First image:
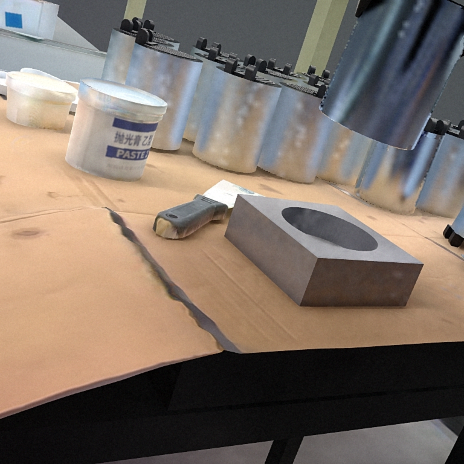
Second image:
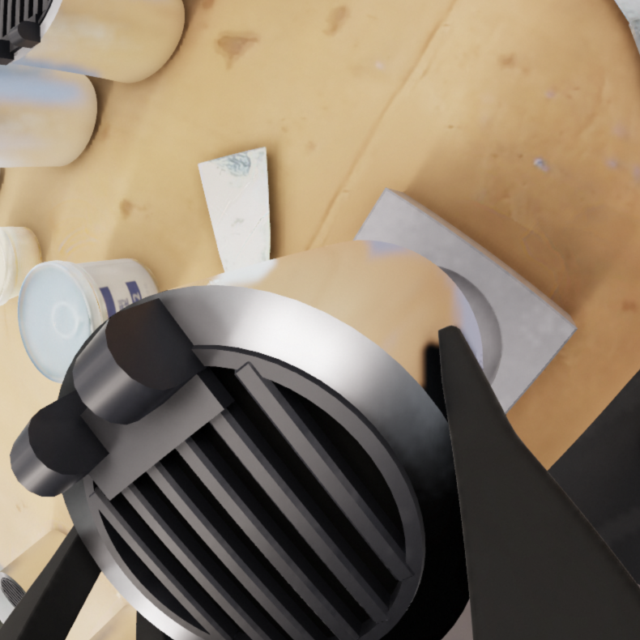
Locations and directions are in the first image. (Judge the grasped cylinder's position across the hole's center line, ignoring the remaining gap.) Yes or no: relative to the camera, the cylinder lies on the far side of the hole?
Yes
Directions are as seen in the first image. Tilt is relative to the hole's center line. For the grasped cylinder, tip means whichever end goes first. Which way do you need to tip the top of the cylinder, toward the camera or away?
away
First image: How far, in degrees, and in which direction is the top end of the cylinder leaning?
4° to the right
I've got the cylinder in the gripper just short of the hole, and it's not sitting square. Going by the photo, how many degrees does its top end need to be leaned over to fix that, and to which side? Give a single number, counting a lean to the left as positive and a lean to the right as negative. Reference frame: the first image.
4°
